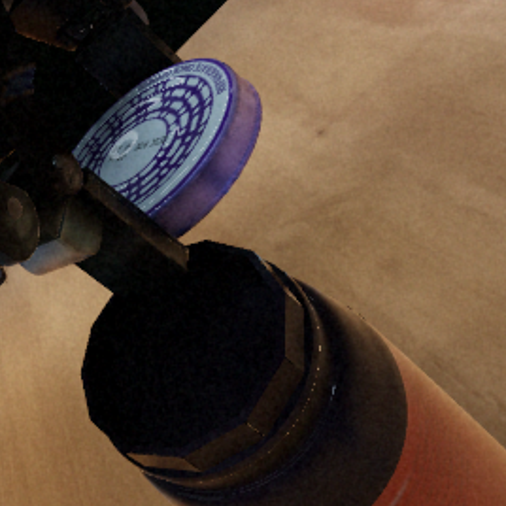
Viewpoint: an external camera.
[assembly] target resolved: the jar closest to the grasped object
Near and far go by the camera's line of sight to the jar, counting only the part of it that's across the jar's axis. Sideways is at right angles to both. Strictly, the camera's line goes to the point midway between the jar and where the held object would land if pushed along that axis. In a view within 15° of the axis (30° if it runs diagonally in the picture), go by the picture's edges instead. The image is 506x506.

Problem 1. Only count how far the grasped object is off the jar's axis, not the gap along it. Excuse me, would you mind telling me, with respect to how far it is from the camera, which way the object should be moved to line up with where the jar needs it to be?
Nearer the camera

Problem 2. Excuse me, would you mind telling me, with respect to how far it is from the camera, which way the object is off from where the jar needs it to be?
Too far from the camera

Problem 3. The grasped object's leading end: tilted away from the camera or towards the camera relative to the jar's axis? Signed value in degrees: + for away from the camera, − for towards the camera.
-1

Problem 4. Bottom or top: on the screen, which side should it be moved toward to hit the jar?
bottom

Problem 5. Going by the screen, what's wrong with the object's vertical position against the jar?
It's high

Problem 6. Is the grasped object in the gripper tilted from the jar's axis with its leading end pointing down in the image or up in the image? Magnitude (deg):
Up, 1 deg

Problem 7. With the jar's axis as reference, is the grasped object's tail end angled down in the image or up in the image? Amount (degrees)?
Down, 1 deg
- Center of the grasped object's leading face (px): (150,168)
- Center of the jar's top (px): (168,337)
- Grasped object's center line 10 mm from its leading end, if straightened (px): (127,148)
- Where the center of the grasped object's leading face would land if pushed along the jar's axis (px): (191,205)
